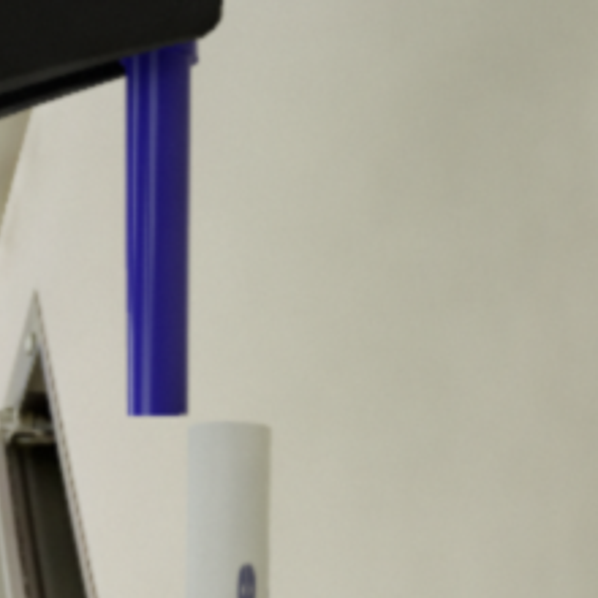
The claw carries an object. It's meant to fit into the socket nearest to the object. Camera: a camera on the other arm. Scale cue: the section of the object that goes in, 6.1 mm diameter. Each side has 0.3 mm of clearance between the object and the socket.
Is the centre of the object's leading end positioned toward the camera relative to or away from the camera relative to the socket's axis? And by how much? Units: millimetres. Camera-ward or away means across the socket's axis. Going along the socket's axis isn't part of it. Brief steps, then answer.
Leading end at [158, 415], socket at [229, 428]
Gap along the axis ≈ 1.2 mm
Pushed straight in, it lands at [157, 427]
Its miss has a component of 0.5 px away from the camera
Scale that way ≈ 1.56 px/mm
Offset = 0.5 / 1.56 = 0.3 mm
Answer: away, 0.3 mm
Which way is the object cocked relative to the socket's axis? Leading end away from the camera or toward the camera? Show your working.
Leading end at [158, 415]
30 mm back along its center line: [158, 119]
If it were straight, that would be at [166, 139]
The difference has a component of 24.8 px toward the camera
At about 4.22 px/mm, that's 24.8 / 4.22 = 5.9 mm
Its tail end leans asin(5.9 / 30) = 11° that way, so its leading end points away from the camera
Answer: away
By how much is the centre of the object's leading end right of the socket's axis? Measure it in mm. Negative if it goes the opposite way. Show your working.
Leading end at [158, 415], socket at [229, 428]
Gap along the axis ≈ 1.2 mm
Pushed straight in, it lands at [157, 427]
Its miss has a component of 72.1 px left
Scale that way ≈ 10.24 px/mm
Offset = 72.1 / 10.24 = 7.0 mm
Answer: -7.0
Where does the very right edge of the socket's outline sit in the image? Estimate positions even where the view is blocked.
[265, 429]
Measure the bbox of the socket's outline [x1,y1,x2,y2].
[195, 422, 264, 433]
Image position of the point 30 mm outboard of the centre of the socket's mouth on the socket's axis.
[234, 150]
